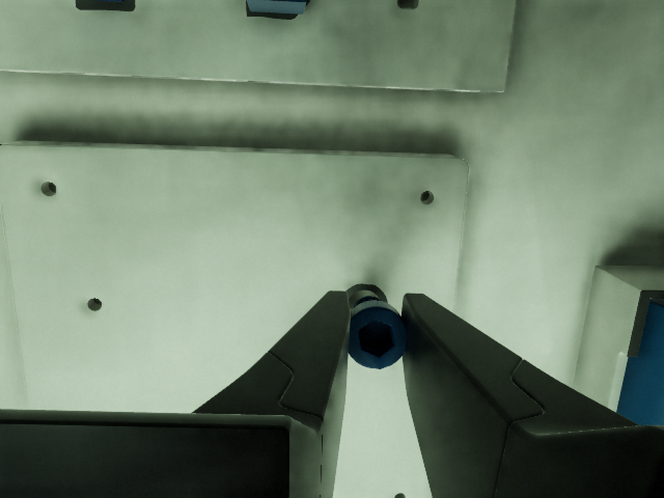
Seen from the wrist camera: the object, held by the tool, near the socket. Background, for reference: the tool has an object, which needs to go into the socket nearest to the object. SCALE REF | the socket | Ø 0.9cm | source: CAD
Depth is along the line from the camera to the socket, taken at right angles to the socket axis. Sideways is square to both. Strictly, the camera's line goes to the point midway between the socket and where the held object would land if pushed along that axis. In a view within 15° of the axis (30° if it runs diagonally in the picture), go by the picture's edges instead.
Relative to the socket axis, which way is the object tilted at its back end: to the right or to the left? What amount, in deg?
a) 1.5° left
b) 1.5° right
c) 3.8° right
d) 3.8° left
a
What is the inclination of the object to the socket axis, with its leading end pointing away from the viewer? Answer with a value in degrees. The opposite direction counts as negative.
13.6
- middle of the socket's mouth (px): [363, 306]
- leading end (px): [369, 311]
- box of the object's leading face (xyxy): [352, 295, 385, 327]
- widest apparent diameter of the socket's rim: 35 px
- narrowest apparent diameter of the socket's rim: 32 px
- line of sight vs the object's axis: 11.2°
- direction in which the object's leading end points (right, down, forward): [0.02, -0.07, 1.00]
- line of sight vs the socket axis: 24.0°
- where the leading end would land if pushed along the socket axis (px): [366, 303]
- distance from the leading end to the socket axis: 1.0 mm
